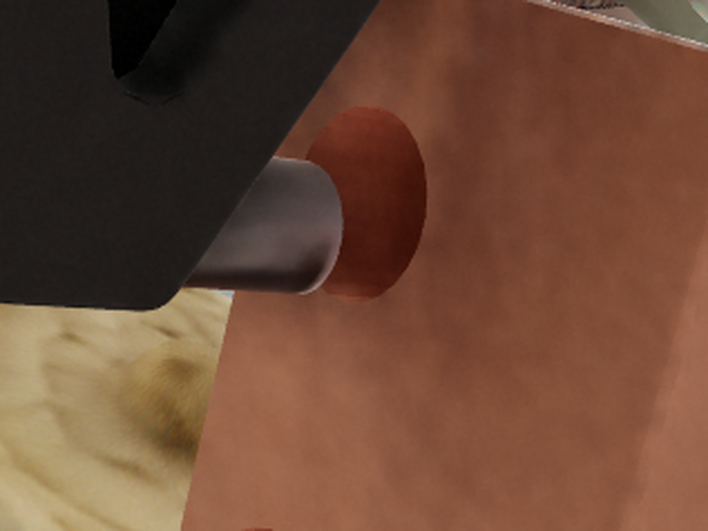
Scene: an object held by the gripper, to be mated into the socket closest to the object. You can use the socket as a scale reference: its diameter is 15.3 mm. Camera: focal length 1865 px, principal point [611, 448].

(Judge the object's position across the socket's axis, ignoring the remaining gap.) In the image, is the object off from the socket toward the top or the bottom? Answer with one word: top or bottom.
bottom

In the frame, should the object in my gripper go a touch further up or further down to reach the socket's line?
up

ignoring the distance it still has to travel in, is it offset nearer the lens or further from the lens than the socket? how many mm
further from the lens, 0.6 mm

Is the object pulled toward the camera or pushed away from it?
pushed
